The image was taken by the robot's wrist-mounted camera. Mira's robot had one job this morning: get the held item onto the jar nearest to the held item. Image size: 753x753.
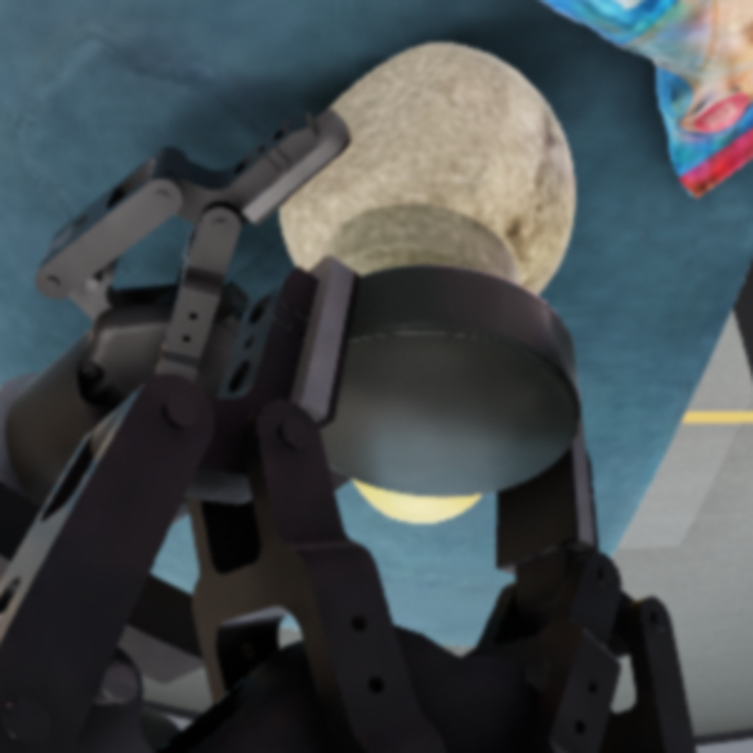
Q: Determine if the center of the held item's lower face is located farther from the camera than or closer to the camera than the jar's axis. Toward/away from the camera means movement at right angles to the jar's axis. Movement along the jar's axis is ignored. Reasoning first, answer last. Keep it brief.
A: Leading end at (436, 362), jar at (412, 325)
Gap along the axis ≈ 24.4 mm
Pushed straight on, it lands at (443, 284)
Its miss has a component of 43.7 px closer to the camera
Scale that way ≈ 2.7 px/mm
Offset = 43.7 / 2.7 = 16.2 mm
Final answer: Closer

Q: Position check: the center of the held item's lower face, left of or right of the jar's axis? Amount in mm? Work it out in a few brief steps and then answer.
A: Leading end at (436, 362), jar at (412, 325)
Gap along the axis ≈ 24.4 mm
Pushed straight on, it lands at (443, 284)
Its miss has a component of 26.2 px right
Scale that way ≈ 4.01 px/mm
Offset = 26.2 / 4.01 = 6.5 mm
Final answer: 6.5 mm right

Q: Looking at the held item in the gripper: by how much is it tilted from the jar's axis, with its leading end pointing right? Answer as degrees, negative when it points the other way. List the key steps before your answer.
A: Leading end at (436, 362)
10 mm back along its center line: (434, 398)
If it were straight, that would be at (433, 398)
The difference has a component of 0.8 px right
At about 4.76 px/mm, that's 0.8 / 4.76 = 0.2 mm
Its rear end leans asin(0.2 / 10) = 1° that way, so its leading end points left
Final answer: -1
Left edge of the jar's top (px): (307, 312)
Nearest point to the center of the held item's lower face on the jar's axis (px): (403, 401)
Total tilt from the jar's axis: 2°
